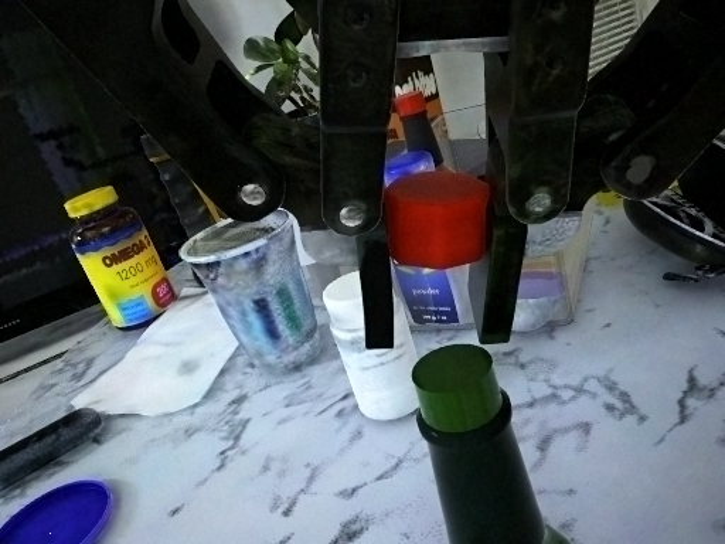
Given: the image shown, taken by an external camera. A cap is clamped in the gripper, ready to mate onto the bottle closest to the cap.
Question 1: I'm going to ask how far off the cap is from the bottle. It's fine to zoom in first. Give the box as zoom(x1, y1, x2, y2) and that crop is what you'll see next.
zoom(240, 80, 610, 450)
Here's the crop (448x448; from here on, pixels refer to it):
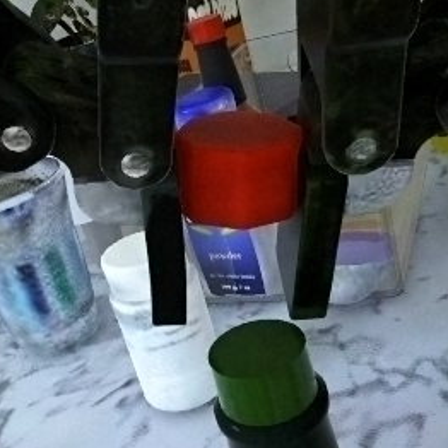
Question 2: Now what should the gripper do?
Tilt the cap's rear end 13.2° left and 3.2° farther from the camera, pivoting on its lower end. Shift the cap 4.0 mm left and 4.7 mm closer to the camera. Then slide it straight on.
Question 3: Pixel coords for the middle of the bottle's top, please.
(255, 347)
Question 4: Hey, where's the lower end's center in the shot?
(237, 201)
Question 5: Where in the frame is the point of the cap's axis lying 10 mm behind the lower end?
(236, 152)
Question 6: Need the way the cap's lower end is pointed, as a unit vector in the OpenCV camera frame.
[0.06, 0.89, 0.45]
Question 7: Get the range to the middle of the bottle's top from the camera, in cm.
15.2 cm
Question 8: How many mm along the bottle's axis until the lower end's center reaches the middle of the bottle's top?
29.8 mm
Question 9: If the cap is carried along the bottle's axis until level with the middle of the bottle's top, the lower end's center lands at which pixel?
(271, 330)
